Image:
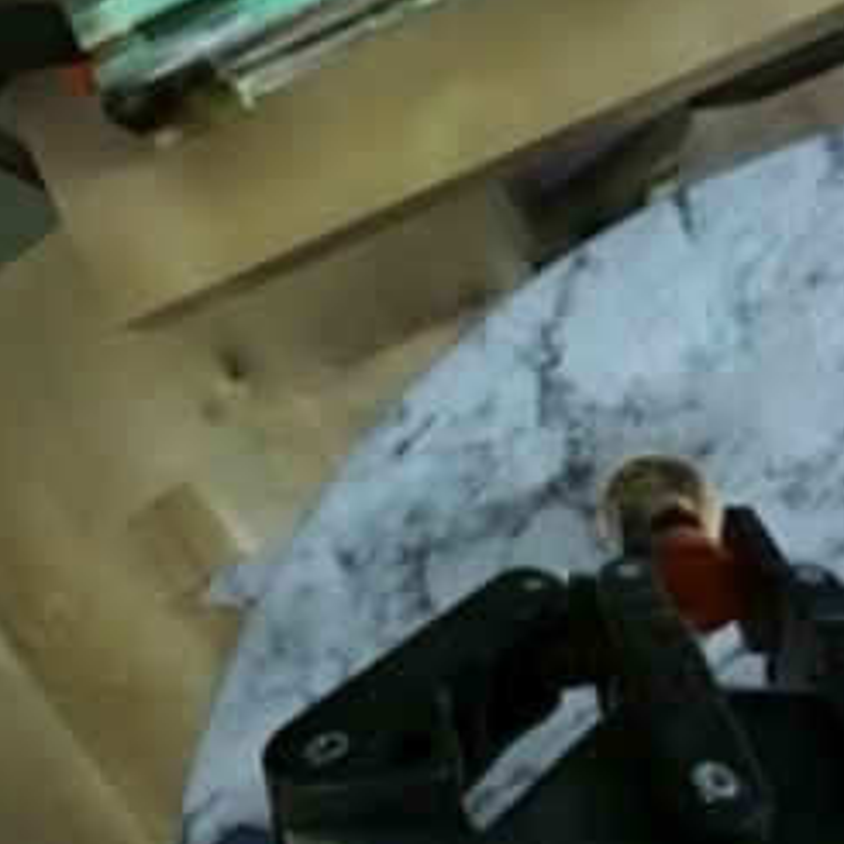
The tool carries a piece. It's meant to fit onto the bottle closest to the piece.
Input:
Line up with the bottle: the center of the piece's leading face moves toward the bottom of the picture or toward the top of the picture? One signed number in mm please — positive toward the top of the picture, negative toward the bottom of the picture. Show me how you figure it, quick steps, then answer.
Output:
Leading end at [682, 567], bottle at [672, 540]
Gap along the axis ≈ 11.0 mm
Pushed straight on, it lands at [679, 560]
Its miss has a component of 20.5 px toward the bottom of the picture
Scale that way ≈ 3.59 px/mm
Offset = 20.5 / 3.59 = 5.7 mm
So: 5.7
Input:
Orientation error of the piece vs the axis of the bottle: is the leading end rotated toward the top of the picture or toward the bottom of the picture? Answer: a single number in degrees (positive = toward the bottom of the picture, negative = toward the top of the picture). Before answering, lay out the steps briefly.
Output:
Leading end at [682, 567]
20 mm back along its center line: [698, 596]
If it were straight, that would be at [689, 583]
The difference has a component of 13.5 px toward the bottom of the picture
At about 4.33 px/mm, that's 13.5 / 4.33 = 3.1 mm
Its rear end leans asin(3.1 / 20) = 9° that way, so its leading end points toward the top of the picture
So: -9
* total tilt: 11°
